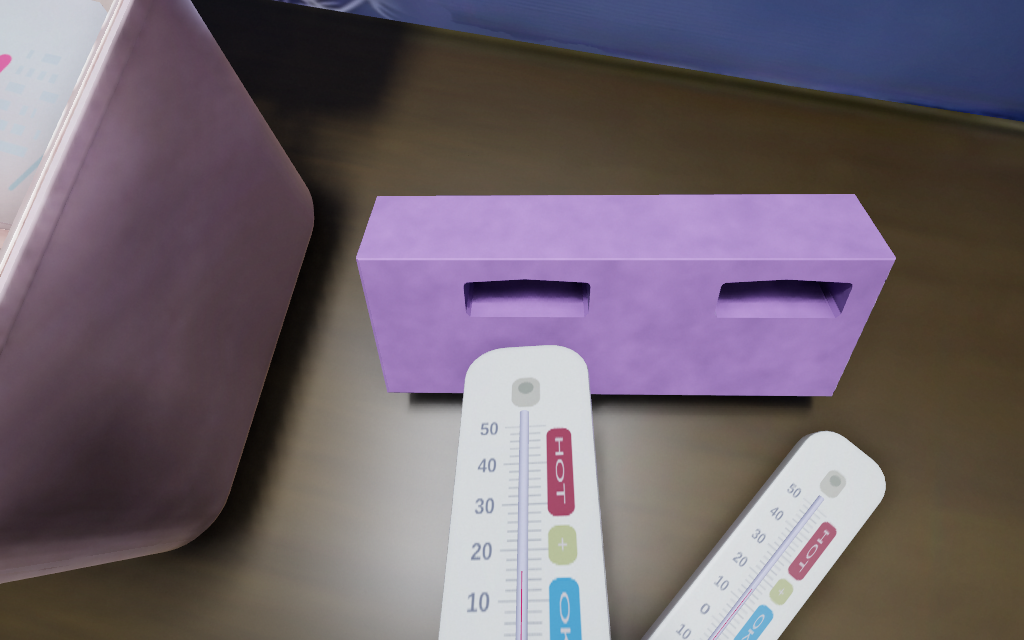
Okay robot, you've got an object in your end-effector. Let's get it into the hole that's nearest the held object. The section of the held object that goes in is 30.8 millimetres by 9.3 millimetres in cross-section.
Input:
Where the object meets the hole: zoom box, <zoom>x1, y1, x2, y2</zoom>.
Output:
<zoom>310, 180, 770, 640</zoom>
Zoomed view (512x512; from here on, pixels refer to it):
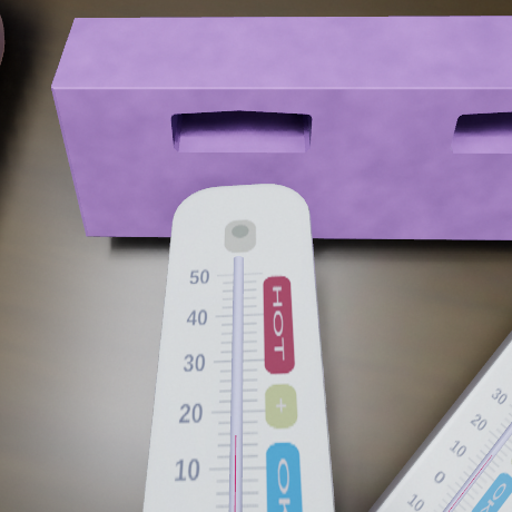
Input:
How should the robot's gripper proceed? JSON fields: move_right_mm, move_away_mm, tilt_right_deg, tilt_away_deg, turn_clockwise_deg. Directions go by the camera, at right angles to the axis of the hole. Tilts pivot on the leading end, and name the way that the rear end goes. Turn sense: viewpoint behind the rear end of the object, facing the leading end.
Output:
{"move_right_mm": -0.6, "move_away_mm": -0.4, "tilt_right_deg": -1, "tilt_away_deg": 0, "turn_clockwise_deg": 5}
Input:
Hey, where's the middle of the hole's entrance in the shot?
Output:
(241, 132)
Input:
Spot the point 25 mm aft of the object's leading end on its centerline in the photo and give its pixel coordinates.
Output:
(241, 281)
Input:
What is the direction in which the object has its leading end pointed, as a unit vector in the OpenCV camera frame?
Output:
[0.02, -0.68, 0.73]
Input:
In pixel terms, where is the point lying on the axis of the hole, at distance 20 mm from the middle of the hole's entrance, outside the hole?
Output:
(239, 187)
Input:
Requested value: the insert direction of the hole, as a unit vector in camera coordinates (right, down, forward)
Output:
[0.03, -0.68, 0.73]
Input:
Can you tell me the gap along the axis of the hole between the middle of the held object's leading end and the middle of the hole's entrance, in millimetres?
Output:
23
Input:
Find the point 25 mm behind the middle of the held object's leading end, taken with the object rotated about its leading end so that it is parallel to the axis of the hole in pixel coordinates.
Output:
(240, 281)
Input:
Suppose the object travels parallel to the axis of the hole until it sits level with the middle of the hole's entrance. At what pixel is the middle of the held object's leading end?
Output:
(243, 133)
